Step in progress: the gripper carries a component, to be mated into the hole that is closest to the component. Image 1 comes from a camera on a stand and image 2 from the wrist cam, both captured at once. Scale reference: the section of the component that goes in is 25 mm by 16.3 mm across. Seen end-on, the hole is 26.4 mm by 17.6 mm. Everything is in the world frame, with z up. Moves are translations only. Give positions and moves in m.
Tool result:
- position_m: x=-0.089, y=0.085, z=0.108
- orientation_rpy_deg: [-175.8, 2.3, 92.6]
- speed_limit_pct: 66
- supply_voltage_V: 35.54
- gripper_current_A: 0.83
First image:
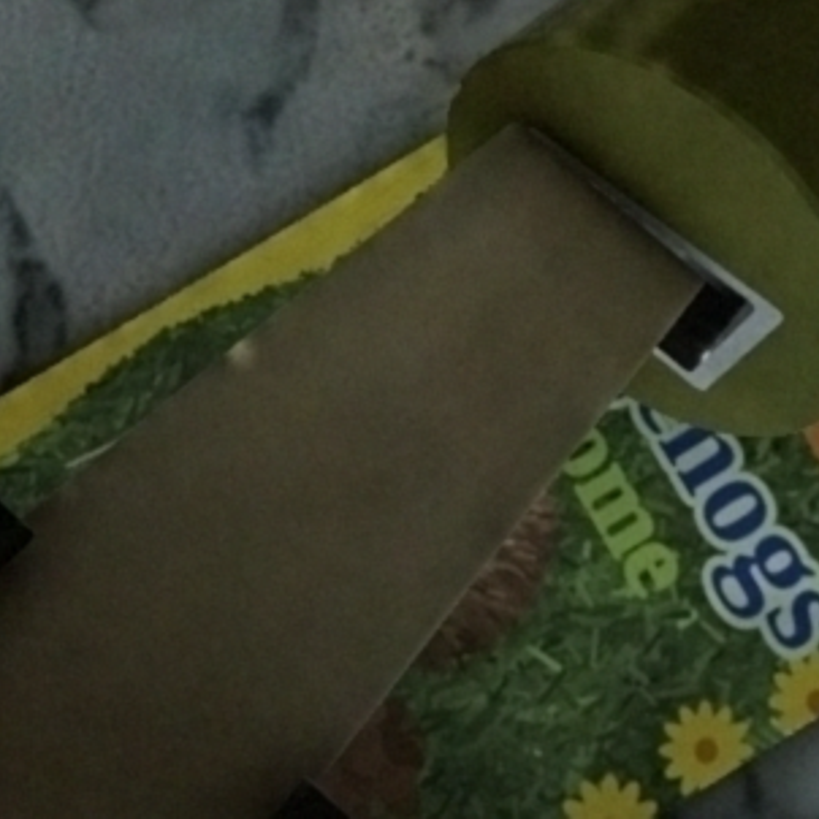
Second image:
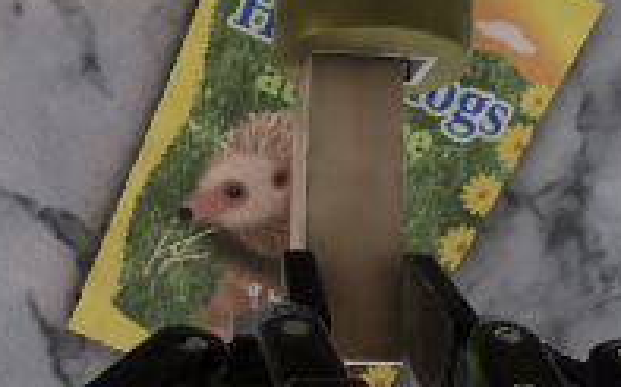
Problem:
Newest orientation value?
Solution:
[-175.8, 2.3, 92.6]
